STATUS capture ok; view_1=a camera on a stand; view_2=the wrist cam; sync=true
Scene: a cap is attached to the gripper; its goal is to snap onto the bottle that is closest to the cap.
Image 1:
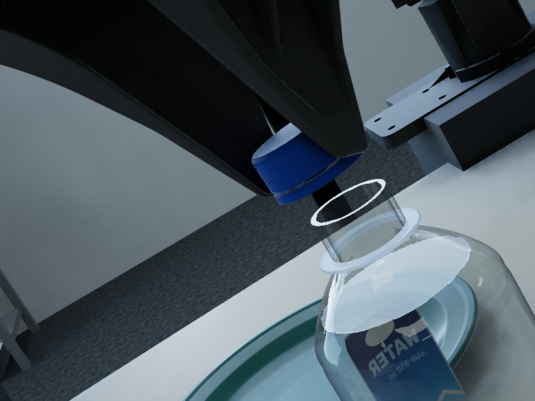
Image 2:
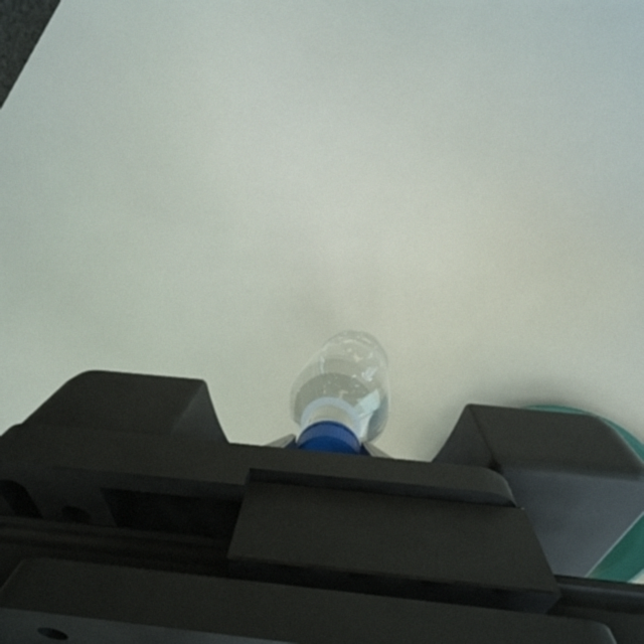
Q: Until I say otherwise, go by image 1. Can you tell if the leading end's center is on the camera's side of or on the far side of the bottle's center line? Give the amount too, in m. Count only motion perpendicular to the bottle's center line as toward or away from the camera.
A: far side, 0.002 m
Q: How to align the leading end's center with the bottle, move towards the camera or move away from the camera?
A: towards
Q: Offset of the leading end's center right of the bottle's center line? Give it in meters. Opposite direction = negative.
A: -0.002
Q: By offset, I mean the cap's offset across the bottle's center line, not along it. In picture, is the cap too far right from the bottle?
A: No
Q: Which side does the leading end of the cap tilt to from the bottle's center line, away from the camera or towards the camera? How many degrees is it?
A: towards, 3 deg
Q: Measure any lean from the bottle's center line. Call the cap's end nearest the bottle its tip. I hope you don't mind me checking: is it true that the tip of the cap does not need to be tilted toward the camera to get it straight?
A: Yes
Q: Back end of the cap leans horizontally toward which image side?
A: Left
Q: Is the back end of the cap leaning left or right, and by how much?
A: Left, 5°
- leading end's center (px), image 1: (323, 173)
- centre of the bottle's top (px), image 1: (347, 202)
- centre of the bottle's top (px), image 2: (326, 438)
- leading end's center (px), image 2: (328, 451)
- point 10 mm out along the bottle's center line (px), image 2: (322, 448)
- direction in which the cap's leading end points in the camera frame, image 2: [0.09, -0.17, 0.98]
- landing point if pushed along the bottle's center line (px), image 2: (332, 439)
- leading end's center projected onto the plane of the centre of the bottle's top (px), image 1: (340, 203)
